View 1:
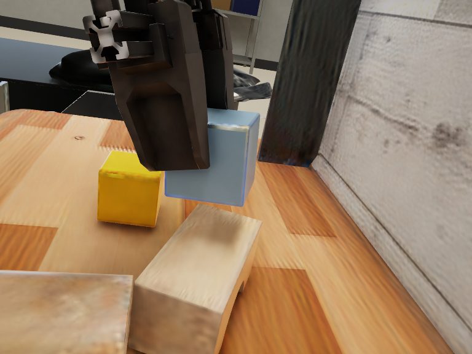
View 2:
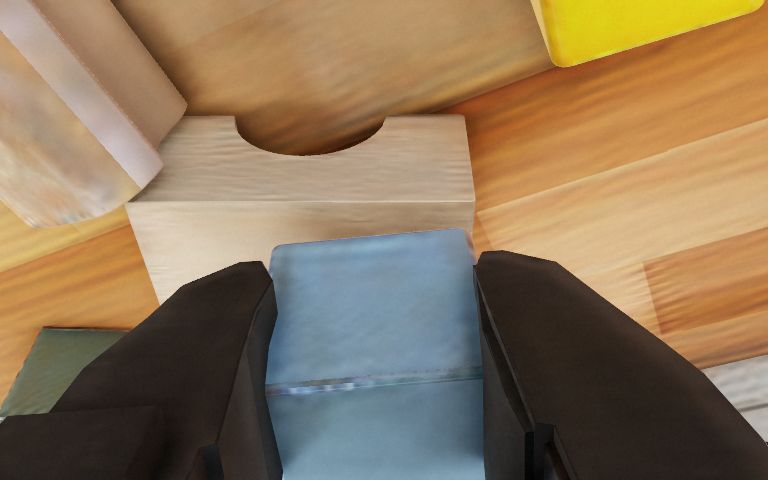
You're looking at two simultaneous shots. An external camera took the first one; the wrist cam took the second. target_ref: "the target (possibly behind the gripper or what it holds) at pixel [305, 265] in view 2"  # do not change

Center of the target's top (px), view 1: [208, 246]
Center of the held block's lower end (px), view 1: [212, 189]
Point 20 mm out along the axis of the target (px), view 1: [217, 199]
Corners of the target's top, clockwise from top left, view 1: [199, 201], [263, 220], [223, 313], [132, 282]
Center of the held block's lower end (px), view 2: [379, 308]
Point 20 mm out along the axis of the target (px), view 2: [292, 350]
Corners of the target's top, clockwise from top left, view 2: [119, 202], [477, 200], [466, 319], [161, 318]
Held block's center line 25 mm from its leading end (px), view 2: [384, 434]
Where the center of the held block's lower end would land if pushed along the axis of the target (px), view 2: [381, 240]
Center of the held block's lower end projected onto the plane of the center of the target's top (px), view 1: [206, 224]

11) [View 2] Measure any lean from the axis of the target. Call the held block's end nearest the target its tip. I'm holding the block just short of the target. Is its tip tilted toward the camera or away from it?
Away from the camera.

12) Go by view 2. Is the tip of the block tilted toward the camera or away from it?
away

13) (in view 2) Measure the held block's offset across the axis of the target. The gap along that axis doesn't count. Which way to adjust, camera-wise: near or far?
Far.

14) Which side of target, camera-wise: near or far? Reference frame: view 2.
Near.

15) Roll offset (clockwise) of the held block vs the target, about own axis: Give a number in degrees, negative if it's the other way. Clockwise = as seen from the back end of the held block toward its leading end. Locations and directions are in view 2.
-4

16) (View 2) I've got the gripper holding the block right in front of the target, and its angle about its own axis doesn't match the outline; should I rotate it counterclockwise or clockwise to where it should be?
Rotate it 4° clockwise.

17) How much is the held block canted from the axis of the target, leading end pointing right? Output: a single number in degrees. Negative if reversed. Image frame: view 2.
-2

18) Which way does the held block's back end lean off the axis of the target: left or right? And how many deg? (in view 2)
Right, 2°

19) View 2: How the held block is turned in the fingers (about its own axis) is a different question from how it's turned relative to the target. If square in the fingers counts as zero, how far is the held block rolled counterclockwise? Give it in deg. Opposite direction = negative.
1
